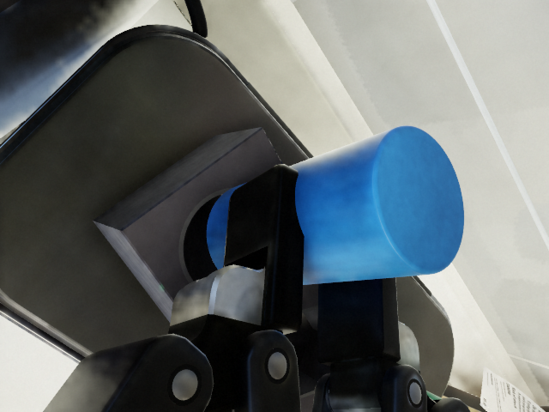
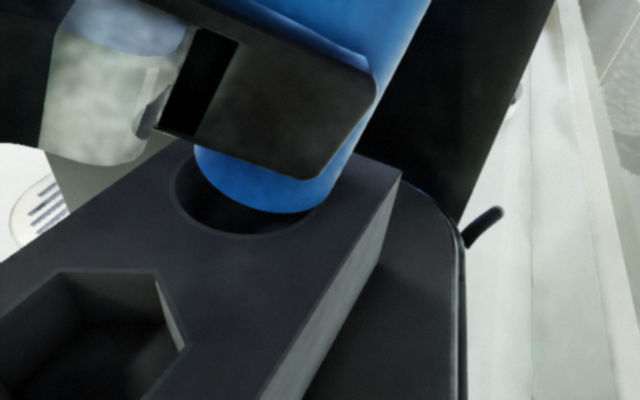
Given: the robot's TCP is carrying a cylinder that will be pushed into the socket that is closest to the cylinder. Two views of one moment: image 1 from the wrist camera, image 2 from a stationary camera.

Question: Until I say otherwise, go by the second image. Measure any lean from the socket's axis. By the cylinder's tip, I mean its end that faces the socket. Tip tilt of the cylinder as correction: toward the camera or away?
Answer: As correction, the tip should be tilted 3° toward the camera.

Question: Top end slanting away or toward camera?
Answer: toward

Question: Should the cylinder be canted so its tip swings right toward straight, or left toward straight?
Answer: Right

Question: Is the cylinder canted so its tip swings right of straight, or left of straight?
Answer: Left

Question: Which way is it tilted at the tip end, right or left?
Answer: left

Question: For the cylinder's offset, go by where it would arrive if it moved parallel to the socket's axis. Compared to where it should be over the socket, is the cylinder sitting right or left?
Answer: right

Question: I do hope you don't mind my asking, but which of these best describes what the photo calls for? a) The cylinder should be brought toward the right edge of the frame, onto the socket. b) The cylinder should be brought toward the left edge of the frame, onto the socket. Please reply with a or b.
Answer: b

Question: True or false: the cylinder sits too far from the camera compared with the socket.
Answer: False

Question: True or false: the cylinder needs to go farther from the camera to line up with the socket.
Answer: True
